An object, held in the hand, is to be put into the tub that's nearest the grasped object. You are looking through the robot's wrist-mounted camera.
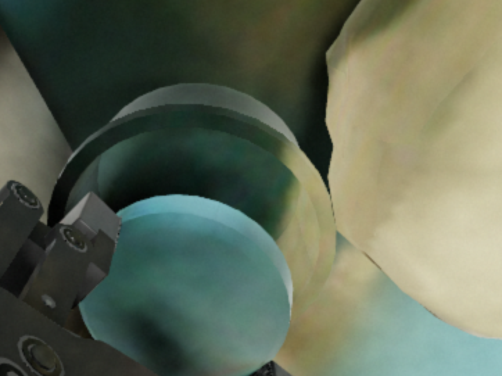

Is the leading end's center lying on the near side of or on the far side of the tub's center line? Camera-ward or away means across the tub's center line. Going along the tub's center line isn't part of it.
Near side
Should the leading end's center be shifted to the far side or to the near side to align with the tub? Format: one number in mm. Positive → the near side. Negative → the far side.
-10
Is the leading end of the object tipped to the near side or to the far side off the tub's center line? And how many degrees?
1.1 degrees to the far side
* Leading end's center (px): (189, 280)
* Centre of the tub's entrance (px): (190, 242)
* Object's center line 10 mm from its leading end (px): (180, 309)
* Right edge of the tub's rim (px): (317, 259)
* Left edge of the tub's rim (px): (62, 225)
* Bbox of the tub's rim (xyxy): [63, 127, 319, 341]
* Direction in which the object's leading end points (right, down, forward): [0.16, -0.48, 0.86]
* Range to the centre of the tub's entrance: 20.2 cm
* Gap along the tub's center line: 28 mm
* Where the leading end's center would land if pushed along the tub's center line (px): (198, 209)
